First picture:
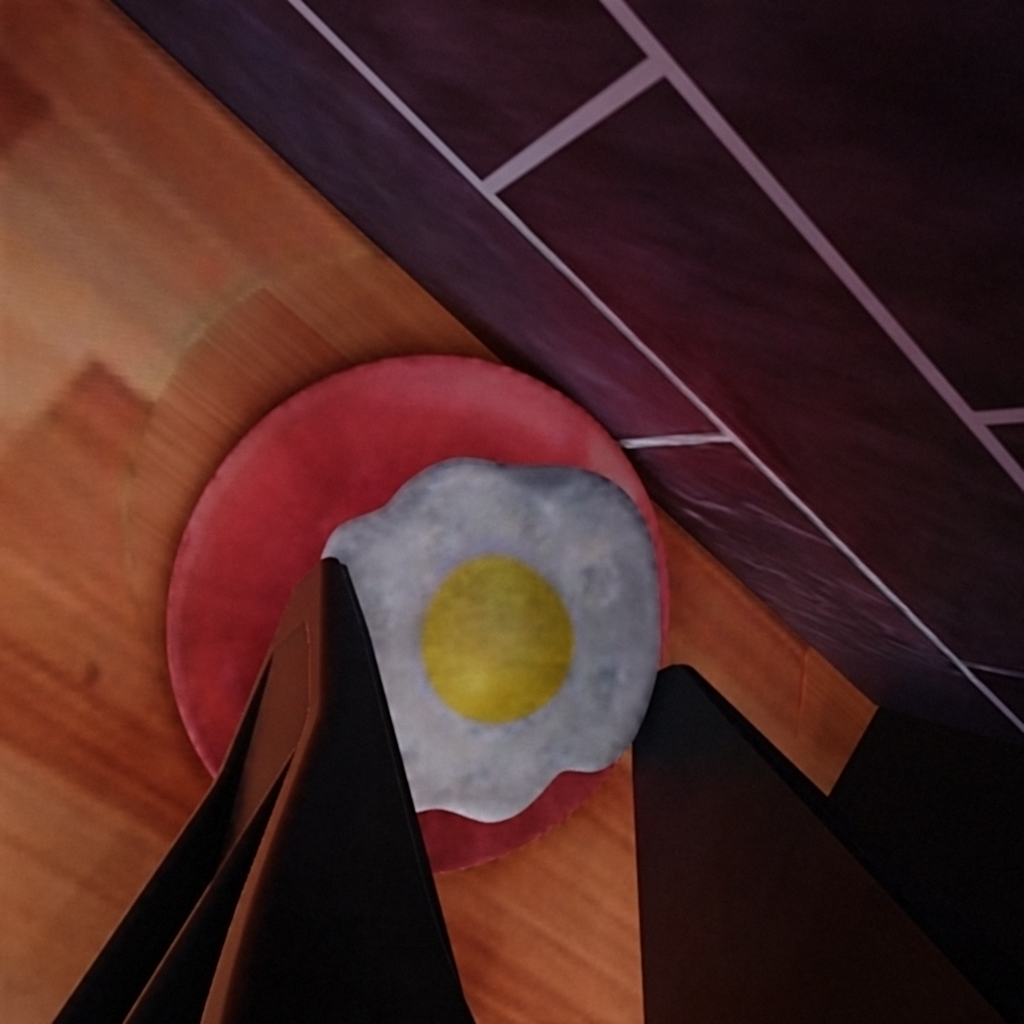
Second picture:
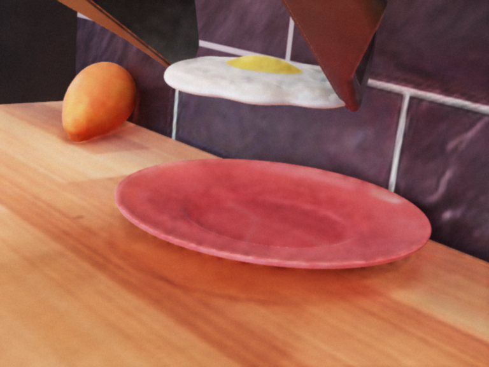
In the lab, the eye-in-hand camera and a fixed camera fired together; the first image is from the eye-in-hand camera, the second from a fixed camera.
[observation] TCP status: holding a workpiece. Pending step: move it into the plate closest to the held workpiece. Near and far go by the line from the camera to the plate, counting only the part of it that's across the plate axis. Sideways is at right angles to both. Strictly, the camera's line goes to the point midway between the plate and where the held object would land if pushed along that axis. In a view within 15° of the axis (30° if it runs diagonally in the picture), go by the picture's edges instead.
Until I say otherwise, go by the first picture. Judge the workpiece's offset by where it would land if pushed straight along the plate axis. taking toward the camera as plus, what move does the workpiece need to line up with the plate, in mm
-8.4 mm

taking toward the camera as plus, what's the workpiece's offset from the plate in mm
+8.4 mm

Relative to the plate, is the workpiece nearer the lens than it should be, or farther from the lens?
Nearer
